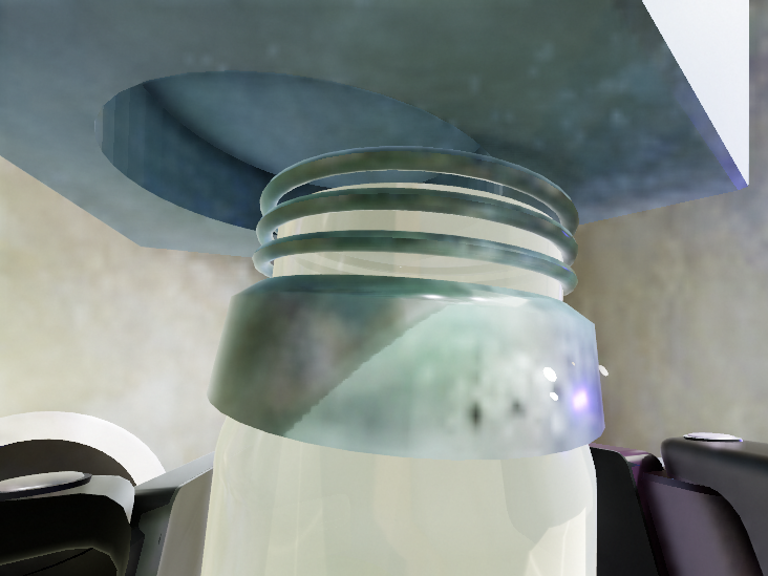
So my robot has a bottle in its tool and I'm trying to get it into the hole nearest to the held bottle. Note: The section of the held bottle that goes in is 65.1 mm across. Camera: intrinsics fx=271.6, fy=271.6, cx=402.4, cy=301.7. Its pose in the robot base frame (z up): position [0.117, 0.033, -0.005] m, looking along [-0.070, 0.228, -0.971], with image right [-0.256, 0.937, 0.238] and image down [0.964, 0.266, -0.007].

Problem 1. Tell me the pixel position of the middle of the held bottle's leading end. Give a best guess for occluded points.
[415, 235]
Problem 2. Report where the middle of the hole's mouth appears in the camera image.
[333, 207]
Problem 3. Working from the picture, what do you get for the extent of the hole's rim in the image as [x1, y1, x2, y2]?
[94, 72, 503, 243]
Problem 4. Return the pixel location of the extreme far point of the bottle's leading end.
[400, 265]
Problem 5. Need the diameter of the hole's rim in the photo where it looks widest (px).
413 px
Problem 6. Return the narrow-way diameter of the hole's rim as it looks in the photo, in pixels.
160 px
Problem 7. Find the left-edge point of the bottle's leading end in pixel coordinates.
[271, 219]
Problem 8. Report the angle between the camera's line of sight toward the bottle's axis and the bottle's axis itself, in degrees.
71°
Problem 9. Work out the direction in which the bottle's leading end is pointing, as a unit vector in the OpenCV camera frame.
[0.08, -0.99, 0.10]
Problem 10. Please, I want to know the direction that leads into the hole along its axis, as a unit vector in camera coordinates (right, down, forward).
[0.02, -1.00, 0.01]
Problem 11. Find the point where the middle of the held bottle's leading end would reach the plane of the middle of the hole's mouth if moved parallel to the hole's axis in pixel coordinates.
[415, 217]
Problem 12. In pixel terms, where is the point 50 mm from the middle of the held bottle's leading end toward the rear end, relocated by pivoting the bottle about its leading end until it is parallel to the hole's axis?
[410, 457]
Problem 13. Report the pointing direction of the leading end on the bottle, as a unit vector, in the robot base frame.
[-0.98, -0.17, -0.07]
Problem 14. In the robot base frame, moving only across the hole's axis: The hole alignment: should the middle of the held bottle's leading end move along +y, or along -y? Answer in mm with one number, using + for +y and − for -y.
-17.4
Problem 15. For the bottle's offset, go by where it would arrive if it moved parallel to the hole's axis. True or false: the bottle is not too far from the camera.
False
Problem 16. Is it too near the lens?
No
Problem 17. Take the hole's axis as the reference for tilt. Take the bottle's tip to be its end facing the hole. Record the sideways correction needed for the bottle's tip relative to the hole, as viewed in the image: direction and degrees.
Left, 4°
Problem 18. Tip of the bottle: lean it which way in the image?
Left
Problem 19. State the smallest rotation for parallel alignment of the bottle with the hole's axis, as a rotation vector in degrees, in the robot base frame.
[-1, 4, 4]
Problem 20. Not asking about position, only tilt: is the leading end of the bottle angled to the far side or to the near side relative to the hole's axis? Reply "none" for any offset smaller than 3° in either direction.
Far side
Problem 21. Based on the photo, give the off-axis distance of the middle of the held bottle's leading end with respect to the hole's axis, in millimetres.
17.9 mm
